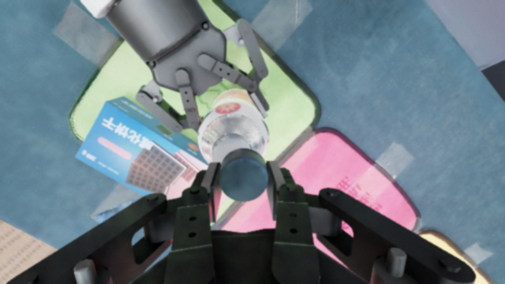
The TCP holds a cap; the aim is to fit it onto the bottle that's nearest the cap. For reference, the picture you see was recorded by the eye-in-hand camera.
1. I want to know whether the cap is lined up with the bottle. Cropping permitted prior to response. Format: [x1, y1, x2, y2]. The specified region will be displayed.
[180, 90, 300, 210]
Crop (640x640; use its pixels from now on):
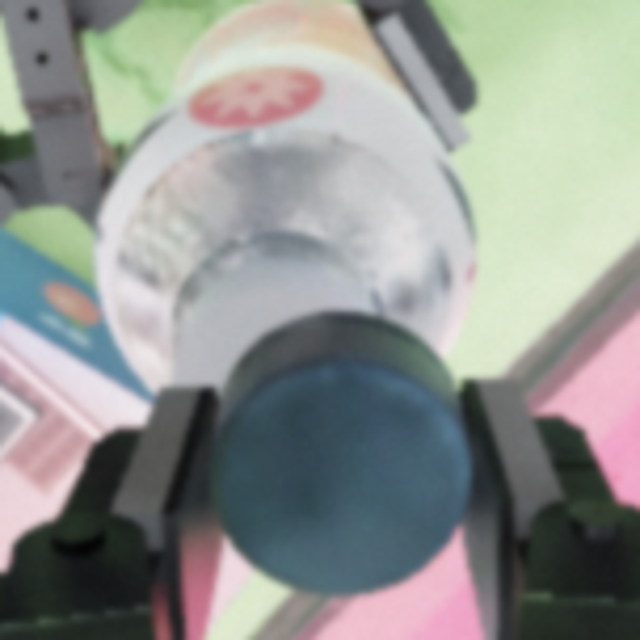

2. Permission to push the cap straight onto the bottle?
No. Move the cap 8.9 mm to the left and 3.1 mm nearer to the camera. Then slide it straight on.

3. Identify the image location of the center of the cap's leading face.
(340, 425)

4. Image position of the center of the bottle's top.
(273, 387)

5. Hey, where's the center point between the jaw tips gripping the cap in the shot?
(341, 475)

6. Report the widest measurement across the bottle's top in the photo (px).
205

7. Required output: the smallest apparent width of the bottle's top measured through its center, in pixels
190

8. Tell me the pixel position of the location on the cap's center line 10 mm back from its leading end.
(340, 458)

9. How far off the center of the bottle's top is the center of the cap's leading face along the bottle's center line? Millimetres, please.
4.2 mm

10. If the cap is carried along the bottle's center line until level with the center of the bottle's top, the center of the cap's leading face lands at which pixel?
(340, 412)

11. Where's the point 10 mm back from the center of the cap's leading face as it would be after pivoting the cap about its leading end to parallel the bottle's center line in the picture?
(341, 458)
